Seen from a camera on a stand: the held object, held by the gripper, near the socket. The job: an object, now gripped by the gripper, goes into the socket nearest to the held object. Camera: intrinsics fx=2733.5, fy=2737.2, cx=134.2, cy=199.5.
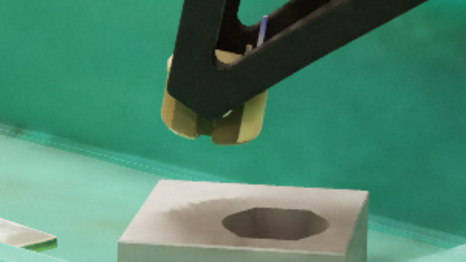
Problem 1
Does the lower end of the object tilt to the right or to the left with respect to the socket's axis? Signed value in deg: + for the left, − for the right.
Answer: 9

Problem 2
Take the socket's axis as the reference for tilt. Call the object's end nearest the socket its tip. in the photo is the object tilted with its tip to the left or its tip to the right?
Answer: left

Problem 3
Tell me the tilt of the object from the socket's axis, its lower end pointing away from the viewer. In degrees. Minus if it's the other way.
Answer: 5

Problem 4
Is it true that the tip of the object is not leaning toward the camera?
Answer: Yes

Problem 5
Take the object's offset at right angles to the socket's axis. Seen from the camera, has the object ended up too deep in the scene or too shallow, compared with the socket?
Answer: Too deep
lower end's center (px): (209, 130)
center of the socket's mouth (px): (275, 223)
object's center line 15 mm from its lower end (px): (218, 77)
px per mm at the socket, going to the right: 3.8
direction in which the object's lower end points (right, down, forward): [-0.16, 0.92, 0.35]
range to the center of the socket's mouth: 72.0 cm
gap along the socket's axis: 2.37 cm
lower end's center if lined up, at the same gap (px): (277, 135)
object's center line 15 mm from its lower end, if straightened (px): (210, 74)
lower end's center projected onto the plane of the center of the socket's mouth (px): (207, 218)
